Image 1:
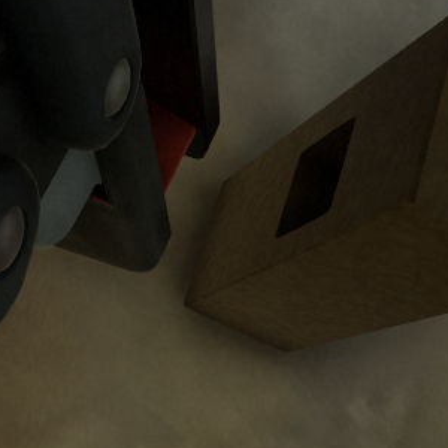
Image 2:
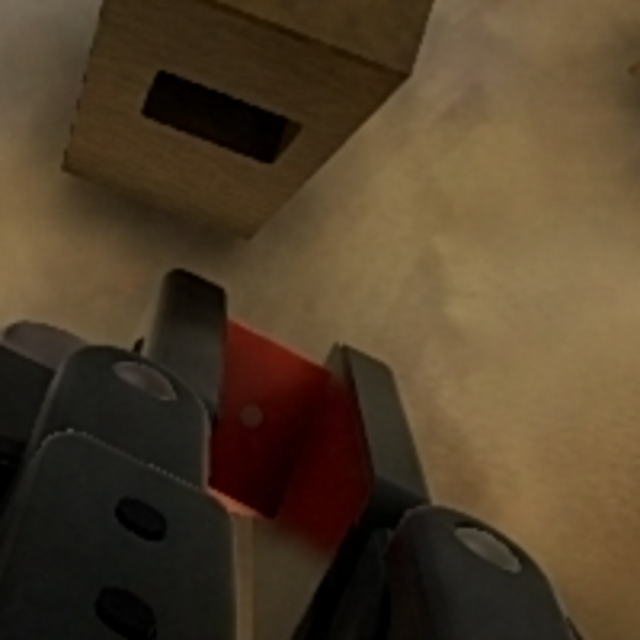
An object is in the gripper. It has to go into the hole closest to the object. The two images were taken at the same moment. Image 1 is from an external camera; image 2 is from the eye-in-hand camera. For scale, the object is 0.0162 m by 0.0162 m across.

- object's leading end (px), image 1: (161, 181)
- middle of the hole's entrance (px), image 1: (314, 179)
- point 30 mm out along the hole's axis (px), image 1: (143, 88)
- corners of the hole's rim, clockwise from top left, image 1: (301, 152), (358, 113), (329, 211), (273, 240)
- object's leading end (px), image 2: (251, 344)
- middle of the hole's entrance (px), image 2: (217, 119)
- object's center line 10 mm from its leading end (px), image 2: (216, 431)
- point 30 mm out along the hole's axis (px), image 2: (127, 369)
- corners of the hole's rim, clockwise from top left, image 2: (157, 67), (306, 125), (271, 166), (138, 114)
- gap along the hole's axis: 22.5 mm
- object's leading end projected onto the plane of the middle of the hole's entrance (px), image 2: (312, 158)
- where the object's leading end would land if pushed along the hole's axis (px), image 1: (292, 246)
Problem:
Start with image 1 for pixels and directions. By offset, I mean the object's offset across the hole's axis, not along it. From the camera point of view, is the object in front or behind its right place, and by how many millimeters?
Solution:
In front, 5.0 mm
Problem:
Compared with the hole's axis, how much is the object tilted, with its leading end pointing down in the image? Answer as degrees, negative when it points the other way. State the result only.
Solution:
3.4
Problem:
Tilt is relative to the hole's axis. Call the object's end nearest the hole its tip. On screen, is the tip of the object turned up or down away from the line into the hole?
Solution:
down
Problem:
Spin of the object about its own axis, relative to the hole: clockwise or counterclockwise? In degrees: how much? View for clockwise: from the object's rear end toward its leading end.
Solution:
clockwise, 11.5°
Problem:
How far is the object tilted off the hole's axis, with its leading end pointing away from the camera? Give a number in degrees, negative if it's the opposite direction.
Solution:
-2.1
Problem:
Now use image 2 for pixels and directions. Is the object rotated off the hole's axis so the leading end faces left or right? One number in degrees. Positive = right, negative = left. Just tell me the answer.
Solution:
4.0
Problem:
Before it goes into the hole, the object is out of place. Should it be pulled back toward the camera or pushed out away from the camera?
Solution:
Pulled back
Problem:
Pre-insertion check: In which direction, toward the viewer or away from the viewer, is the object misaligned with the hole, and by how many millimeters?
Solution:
Away from the viewer, 1.8 mm
